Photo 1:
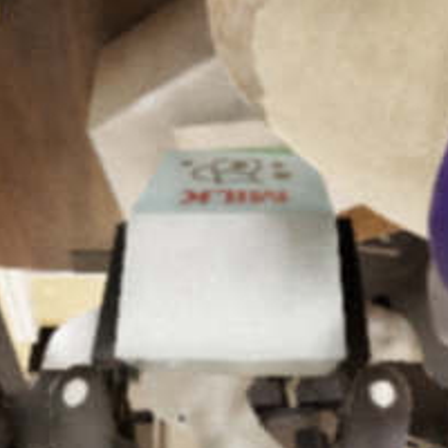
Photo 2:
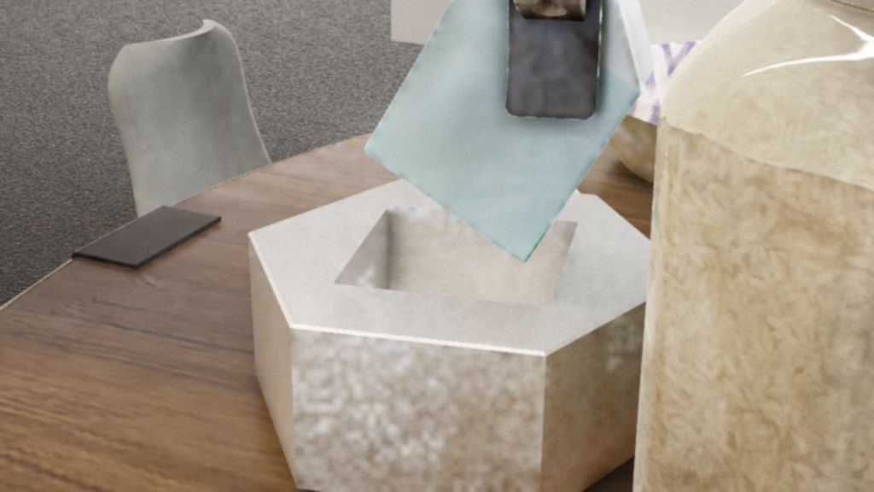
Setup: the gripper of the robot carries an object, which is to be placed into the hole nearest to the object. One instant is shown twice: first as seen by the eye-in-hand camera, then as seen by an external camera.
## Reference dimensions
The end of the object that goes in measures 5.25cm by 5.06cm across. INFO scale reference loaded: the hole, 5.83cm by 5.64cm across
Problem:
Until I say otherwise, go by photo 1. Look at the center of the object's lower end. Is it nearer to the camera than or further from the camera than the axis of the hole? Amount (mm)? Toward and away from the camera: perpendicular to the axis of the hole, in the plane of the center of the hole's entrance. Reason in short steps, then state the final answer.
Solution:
Photo 1: leading end at x=240, y=211, hole at x=246, y=172
Photo 2: leading end at x=459, y=188, hole at x=461, y=251
Let g be the gap along the axis, d the offset away from photo 1's camera, and s the offset to the right in photo 1
s ≈ -4.2 mm
In photo 1 it looks 14.1 mm out along the axis: 0.78 g + 0.63 d + 0.01 s = 14.1
In photo 2 it looks -1.1 mm across the axis (right is positive): -0.99 d - 0.16 s = -1.1
Solving: g = 16.7 mm, d = 1.8 mm
=> further, 1.8 mm

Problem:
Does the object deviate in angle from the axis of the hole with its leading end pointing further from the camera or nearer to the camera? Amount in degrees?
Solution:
further, 31°

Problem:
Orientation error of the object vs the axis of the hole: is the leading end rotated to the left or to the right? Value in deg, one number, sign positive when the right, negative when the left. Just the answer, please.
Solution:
5
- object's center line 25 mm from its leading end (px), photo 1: x=237, y=244
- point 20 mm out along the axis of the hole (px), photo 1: x=252, y=214
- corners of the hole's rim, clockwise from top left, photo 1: x=159, y=129, x=325, y=112, x=313, y=205, x=182, y=219
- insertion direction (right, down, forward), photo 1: [-0.11, -0.75, 0.65]
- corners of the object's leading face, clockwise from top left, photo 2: x=356, y=156, x=404, y=119, x=548, y=215, x=522, y=268
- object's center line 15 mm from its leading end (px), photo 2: x=488, y=143
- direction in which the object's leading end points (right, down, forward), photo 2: [-0.52, 0.78, 0.34]
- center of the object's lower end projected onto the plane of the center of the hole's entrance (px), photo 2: x=458, y=245
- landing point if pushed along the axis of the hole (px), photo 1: x=236, y=176
